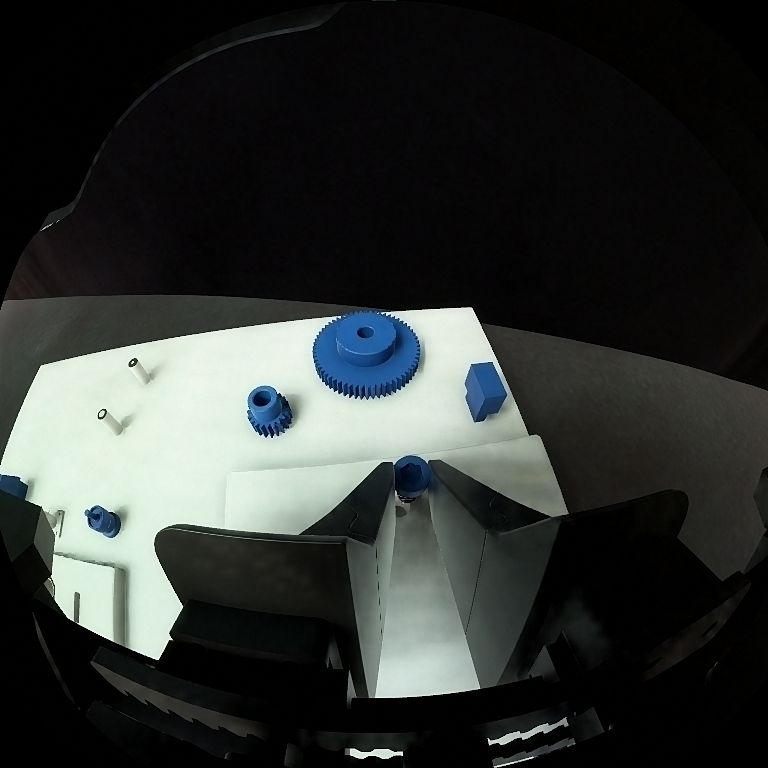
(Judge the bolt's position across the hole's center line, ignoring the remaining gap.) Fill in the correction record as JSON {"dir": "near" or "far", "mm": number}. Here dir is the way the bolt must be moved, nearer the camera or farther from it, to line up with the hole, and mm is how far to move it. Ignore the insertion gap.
{"dir": "near", "mm": 4.2}

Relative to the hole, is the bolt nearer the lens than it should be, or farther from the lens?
Farther

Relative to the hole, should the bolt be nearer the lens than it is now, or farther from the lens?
Nearer

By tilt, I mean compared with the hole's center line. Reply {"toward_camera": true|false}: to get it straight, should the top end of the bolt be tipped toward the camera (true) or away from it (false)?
{"toward_camera": false}

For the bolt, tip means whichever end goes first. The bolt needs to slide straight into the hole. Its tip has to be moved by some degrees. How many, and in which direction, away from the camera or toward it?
6 degrees, toward the camera.

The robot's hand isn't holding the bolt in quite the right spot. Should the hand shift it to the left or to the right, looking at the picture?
It should shift it to the left.
